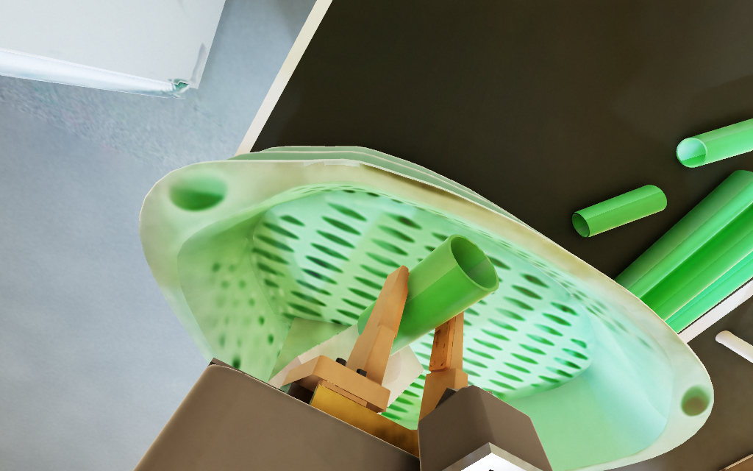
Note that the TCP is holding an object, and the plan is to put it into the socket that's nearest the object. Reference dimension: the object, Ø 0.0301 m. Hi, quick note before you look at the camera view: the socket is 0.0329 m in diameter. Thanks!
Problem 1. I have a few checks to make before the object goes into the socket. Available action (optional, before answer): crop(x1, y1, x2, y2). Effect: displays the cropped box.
crop(250, 220, 470, 440)
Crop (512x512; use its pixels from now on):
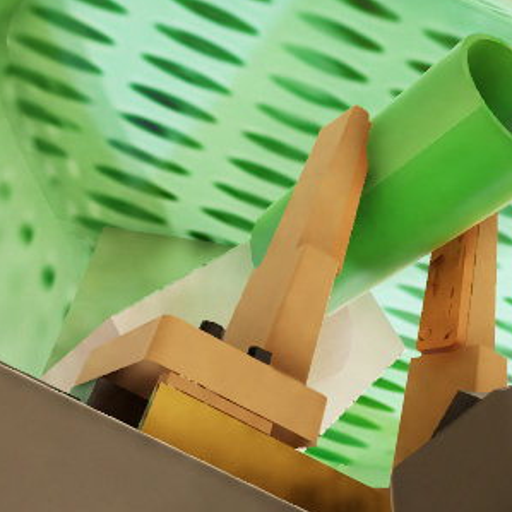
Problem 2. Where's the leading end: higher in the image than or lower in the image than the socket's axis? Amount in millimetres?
Higher, 12.5 mm
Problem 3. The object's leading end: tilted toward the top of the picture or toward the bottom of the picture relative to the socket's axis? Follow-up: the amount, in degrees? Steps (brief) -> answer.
Leading end at [301, 258]
50 mm back along its center line: [431, 162]
If it were straight, that would be at [432, 166]
The difference has a component of 4.2 px toward the top of the picture
At about 4.87 px/mm, that's 4.2 / 4.87 = 0.9 mm
Its rear end leans asin(0.9 / 50) = 1° that way, so its leading end points toward the bottom of the picture
So: Down, 1 degree
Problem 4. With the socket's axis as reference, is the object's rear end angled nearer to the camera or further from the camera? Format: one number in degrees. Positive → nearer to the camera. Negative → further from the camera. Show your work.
Leading end at [301, 258]
50 mm back along its center line: [431, 162]
If it were straight, that would be at [432, 166]
The difference has a component of 1.6 px further from the camera
At about 2.7 px/mm, that's 1.6 / 2.7 = 0.6 mm
Its rear end leans asin(0.6 / 50) = 1° that way, so its leading end points nearer to the camera
So: -1
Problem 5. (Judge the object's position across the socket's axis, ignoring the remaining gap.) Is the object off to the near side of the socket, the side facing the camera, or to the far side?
near
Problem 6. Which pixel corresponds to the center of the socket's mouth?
[303, 317]
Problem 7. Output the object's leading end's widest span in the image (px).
123 px
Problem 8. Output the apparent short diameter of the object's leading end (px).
88 px
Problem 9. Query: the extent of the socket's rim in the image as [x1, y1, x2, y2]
[249, 256, 352, 384]
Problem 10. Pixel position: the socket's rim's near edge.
[260, 347]
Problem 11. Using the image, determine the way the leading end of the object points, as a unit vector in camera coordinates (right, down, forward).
[-0.55, 0.60, 0.58]
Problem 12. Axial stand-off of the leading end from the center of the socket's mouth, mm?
15.2 mm
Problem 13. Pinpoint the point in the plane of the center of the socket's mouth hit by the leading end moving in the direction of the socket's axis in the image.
[269, 280]
